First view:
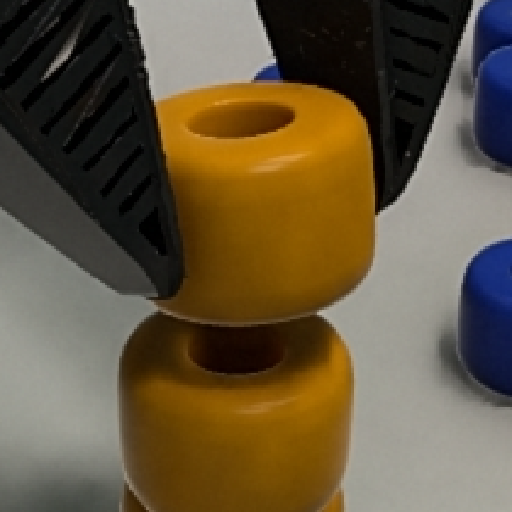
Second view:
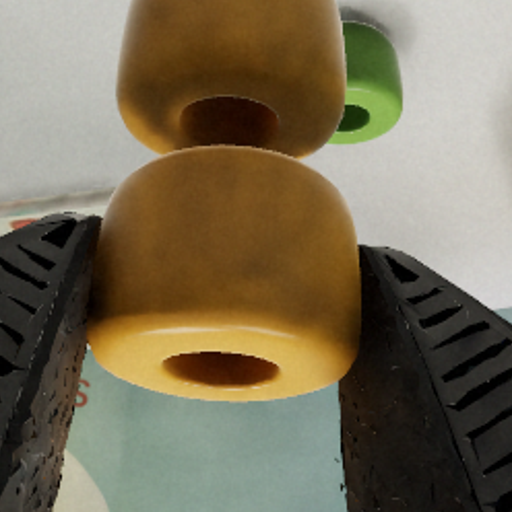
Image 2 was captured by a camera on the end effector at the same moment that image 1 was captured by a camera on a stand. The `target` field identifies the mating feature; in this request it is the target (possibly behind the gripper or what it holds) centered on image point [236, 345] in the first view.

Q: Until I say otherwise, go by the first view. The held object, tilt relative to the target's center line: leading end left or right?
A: right
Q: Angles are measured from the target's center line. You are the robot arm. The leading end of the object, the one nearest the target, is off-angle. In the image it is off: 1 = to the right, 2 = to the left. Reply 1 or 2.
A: 1
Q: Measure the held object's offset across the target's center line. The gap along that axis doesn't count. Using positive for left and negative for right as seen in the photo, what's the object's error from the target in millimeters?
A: -2.0 mm
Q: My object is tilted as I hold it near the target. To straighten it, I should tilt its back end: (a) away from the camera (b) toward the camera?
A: b
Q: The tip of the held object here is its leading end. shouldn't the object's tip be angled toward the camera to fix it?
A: no
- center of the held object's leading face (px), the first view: (254, 278)
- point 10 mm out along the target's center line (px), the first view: (237, 271)
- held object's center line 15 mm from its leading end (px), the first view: (243, 153)
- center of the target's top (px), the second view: (228, 126)
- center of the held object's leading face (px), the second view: (230, 209)
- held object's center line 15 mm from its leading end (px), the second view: (223, 333)
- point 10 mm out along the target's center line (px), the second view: (224, 203)
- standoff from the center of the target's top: 9.8 mm
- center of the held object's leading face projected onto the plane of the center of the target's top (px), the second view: (233, 135)
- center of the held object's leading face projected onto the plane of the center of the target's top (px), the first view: (253, 350)
